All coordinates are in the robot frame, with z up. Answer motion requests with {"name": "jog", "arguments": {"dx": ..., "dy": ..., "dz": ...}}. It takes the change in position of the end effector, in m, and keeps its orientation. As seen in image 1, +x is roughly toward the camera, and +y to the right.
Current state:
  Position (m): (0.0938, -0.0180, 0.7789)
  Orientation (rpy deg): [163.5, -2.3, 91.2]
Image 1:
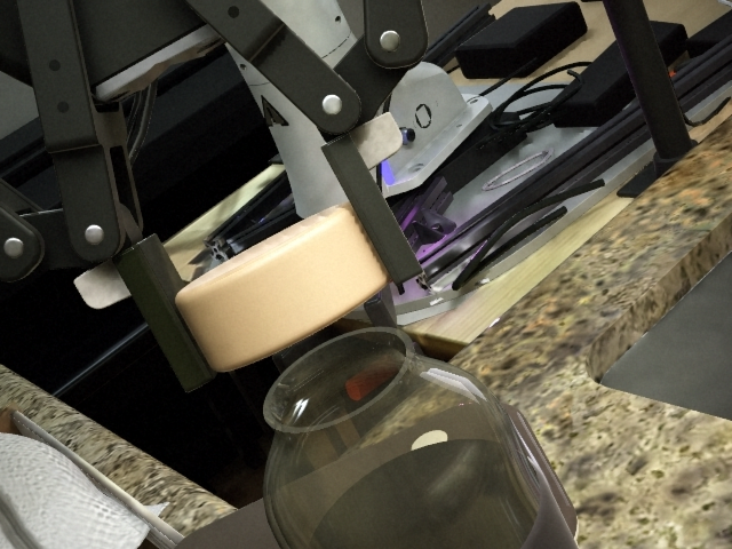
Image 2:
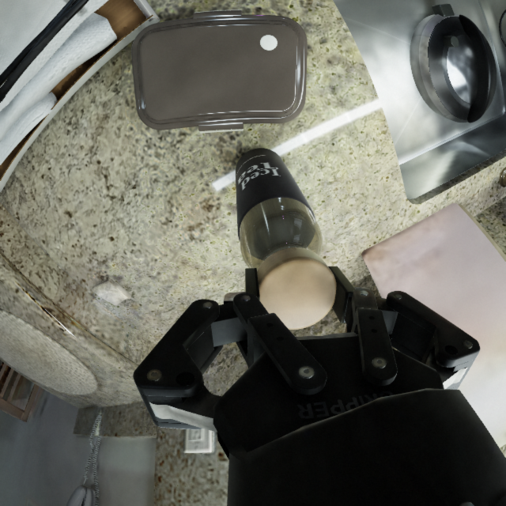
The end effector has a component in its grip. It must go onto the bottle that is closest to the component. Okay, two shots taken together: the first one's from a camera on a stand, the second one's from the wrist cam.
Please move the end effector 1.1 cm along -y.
{"name": "jog", "arguments": {"dx": 0.0000, "dy": -0.0110, "dz": 0.0000}}
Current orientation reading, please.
[163.5, -2.3, 91.2]
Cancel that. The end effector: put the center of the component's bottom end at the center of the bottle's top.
{"name": "jog", "arguments": {"dx": 0.0025, "dy": 0.0008, "dz": -0.0159}}
